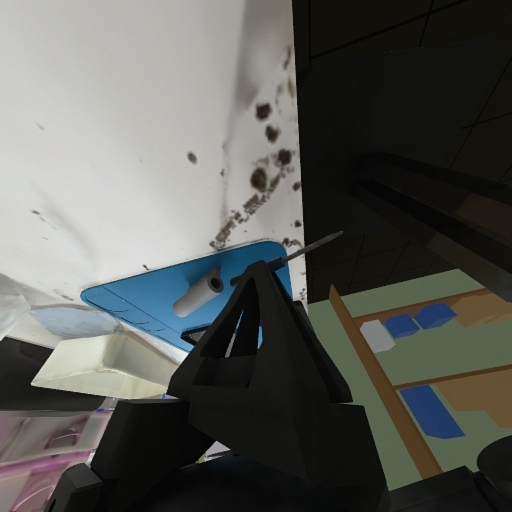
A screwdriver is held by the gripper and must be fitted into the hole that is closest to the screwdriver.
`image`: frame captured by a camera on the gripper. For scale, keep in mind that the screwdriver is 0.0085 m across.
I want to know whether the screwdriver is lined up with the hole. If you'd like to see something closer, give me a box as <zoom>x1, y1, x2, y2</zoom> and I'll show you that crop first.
<zoom>170, 230, 270, 330</zoom>
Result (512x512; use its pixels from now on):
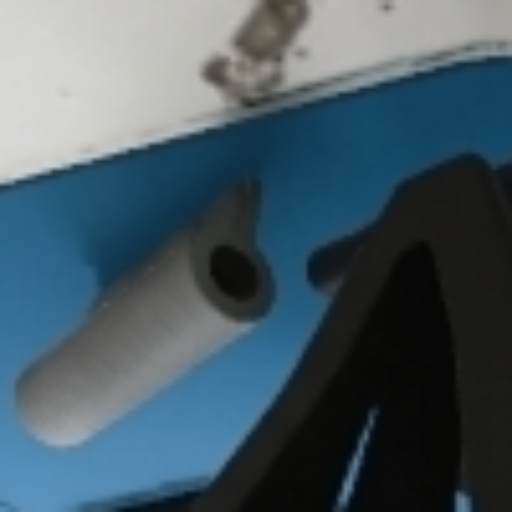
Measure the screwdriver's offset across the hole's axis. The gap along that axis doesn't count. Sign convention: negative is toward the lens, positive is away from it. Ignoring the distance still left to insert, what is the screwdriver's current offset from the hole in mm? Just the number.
6.6
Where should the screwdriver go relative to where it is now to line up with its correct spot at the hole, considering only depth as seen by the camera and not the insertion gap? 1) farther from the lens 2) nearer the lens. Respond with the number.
2
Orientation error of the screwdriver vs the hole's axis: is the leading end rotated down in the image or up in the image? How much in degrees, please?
8° up
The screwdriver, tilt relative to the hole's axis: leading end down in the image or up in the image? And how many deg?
8° up
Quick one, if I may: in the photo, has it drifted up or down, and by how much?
Down, 8.1 mm
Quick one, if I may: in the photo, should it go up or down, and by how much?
Up, 8.1 mm
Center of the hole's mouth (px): (234,272)
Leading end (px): (321,274)
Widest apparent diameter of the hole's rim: 63 px
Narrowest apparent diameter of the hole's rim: 42 px
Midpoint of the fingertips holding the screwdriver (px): (461,187)
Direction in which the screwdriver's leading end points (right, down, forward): [-0.79, 0.40, 0.46]
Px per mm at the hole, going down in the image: 6.4
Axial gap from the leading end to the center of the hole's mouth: 8.3 mm
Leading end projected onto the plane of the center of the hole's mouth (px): (286,299)
